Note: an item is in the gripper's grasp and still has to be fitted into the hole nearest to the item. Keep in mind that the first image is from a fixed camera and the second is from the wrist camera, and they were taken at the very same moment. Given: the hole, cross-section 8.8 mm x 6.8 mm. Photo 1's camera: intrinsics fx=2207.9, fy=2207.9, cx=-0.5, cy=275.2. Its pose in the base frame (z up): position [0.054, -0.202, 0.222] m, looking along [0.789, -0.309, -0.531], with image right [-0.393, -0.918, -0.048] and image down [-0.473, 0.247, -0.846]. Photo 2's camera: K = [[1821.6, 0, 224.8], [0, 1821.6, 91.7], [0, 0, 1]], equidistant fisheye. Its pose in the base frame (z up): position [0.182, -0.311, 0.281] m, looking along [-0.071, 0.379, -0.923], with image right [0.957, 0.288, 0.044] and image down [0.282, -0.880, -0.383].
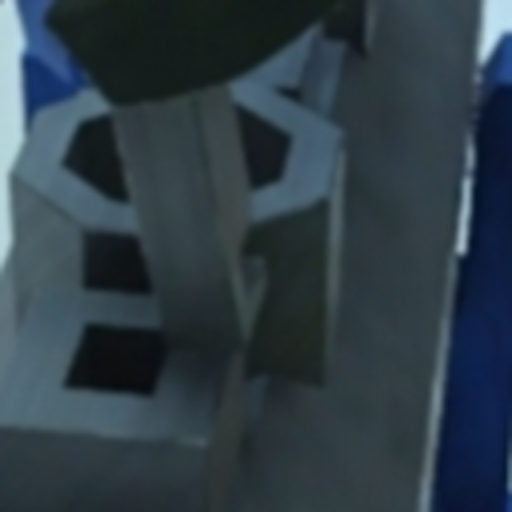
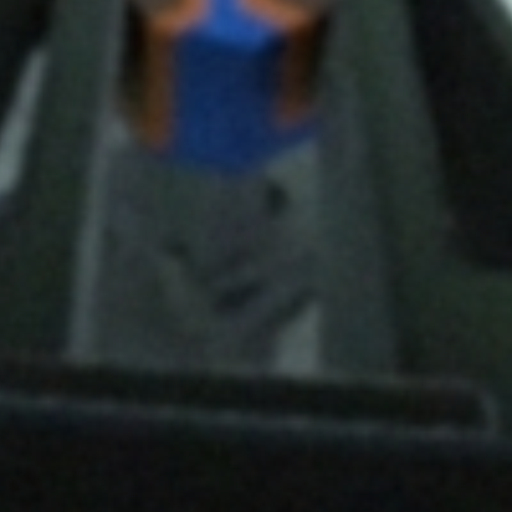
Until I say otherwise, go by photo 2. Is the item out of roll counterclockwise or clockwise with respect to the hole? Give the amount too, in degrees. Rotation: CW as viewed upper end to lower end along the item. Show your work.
Across its lower end, its midline runs from (171, 275) to (231, 243)
Matched to the hole, that would run from (173, 277) to (230, 241)
So it's rolled about 5° clockwise
Answer: clockwise, 5 degrees
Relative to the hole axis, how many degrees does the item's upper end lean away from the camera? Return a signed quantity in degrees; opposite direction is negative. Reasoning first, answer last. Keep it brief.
Lower end at (202, 259)
30 mm back along its center line: (219, 50)
If it were straight, that would be at (216, 130)
The difference has a component of 83.8 px away from the camera
At about 13.14 px/mm, that's 83.8 / 13.14 = 6.4 mm
Its upper end leans asin(6.4 / 30) = 12° that way, so its lower end points towards the camera
Answer: 12
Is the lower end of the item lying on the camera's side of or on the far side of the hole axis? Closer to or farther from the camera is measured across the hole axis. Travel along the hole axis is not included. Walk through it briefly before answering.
Photo 2: lower end at (202, 259), hole at (233, 185)
Photo 1: lower end at (217, 316), hole at (118, 359)
Let g be the gap along the axis, d the offset away from photo 2's camera, and s the offset to the right in photo 2
s ≈ -1.9 mm
In photo 2 it looks -6.6 mm out along the axis: 0.34 g + 0.94 d + 0.02 s = -6.6
In photo 1 it looks 2.9 mm out along the axis: 0.83 g - 0.32 d + 0.46 s = 2.9
Solving: g = 1.6 mm, d = -7.6 mm
Answer: camera's side
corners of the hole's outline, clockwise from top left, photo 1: (84, 322), (174, 330), (154, 398), (60, 389)
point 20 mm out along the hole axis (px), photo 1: (112, 115)
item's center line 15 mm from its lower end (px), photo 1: (183, 155)
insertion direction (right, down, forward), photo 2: [-0.04, 0.38, 0.92]
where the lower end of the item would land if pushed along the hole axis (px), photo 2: (201, 265)
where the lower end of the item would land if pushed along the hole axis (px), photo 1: (217, 335)
